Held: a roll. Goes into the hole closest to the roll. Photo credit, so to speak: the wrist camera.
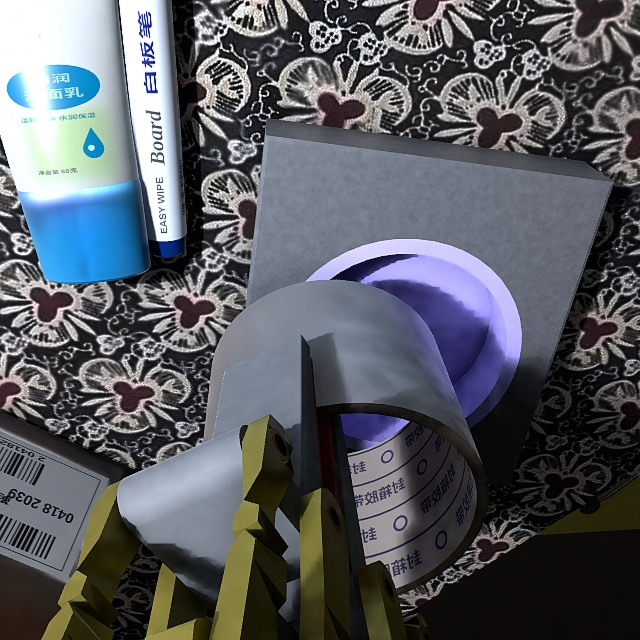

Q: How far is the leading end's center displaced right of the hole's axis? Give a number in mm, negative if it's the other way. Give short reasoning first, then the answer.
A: Leading end at (327, 378), hole at (398, 355)
Gap along the axis ≈ 15.3 mm
Pushed straight in, it lands at (324, 356)
Its miss has a component of 72.4 px left
Scale that way ≈ 2.75 px/mm
Offset = 72.4 / 2.75 = 26.3 mm
So: -26.3

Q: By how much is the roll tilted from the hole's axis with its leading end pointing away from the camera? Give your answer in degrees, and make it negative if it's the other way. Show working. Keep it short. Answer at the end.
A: Leading end at (327, 378)
10 mm back along its center line: (329, 397)
If it were straight, that would be at (329, 394)
The difference has a component of 2.3 px away from the camera
At about 2.52 px/mm, that's 2.3 / 2.52 = 0.9 mm
Its tail end leans asin(0.9 / 10) = 5° that way, so its leading end points toward the camera
So: -5

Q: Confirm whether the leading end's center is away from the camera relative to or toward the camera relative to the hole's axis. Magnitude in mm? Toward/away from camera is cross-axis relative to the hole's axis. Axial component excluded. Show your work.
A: Leading end at (327, 378), hole at (398, 355)
Gap along the axis ≈ 15.3 mm
Pushed straight in, it lands at (324, 356)
Its miss has a component of 14.1 px toward the camera
Scale that way ≈ 2.35 px/mm
Offset = 14.1 / 2.35 = 6.0 mm
So: Toward, 6.0 mm
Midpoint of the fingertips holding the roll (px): (281, 385)
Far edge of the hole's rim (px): (413, 441)
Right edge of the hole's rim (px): (506, 333)
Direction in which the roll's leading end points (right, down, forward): [-0.06, -0.54, 0.84]
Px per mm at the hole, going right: 2.7
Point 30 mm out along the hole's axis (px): (412, 401)
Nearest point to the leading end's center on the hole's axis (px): (405, 377)
